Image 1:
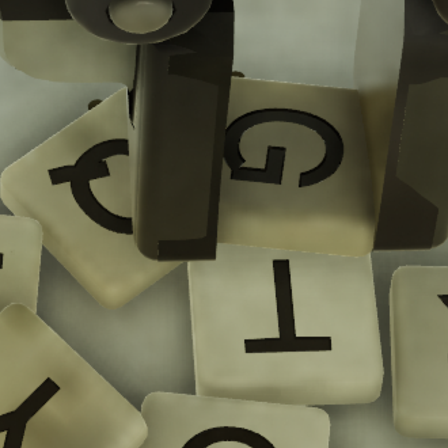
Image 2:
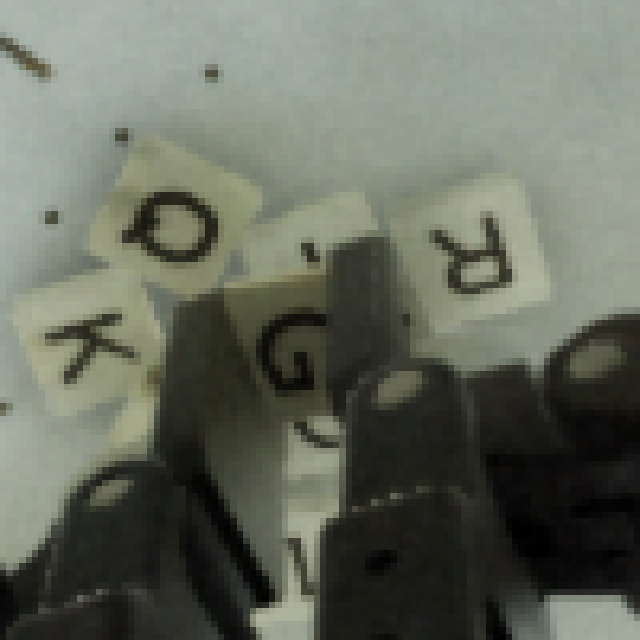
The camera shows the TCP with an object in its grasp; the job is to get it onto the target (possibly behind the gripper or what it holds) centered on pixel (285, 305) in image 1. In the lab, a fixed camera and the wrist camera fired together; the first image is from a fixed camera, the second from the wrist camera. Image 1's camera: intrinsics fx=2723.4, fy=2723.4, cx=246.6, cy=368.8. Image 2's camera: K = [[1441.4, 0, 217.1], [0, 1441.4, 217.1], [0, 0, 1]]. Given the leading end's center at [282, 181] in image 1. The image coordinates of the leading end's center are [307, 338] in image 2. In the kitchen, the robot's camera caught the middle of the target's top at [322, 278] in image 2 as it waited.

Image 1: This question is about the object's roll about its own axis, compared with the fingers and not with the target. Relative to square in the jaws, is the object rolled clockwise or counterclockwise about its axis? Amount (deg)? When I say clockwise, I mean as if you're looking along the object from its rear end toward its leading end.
Clockwise, 10°
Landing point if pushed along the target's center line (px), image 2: [311, 278]
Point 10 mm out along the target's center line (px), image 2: [321, 307]
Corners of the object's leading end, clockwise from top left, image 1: [196, 104], [387, 123], [372, 262], [172, 241]
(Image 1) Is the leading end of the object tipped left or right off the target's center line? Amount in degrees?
Right, 1°
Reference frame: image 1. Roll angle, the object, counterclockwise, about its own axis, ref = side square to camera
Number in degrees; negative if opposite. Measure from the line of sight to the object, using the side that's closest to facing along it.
-3
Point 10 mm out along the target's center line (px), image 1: [291, 247]
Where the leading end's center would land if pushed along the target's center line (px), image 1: [271, 300]
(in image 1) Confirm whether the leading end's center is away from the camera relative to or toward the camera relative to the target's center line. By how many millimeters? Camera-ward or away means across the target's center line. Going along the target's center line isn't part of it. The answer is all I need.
Away, 0.4 mm
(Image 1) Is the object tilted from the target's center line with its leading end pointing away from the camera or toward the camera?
Toward
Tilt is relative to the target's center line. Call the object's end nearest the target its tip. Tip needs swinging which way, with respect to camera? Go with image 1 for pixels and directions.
Away from the camera.
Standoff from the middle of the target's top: 20.0 mm
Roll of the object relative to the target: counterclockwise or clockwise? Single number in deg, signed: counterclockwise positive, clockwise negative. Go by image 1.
-10
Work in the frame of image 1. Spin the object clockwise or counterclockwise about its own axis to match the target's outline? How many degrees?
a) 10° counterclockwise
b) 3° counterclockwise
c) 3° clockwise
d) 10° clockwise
a
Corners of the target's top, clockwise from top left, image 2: [233, 243], [360, 195], [410, 313], [285, 358]
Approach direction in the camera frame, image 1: [-0.04, 0.55, 0.83]
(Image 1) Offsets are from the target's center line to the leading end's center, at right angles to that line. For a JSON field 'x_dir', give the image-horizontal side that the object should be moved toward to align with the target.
right
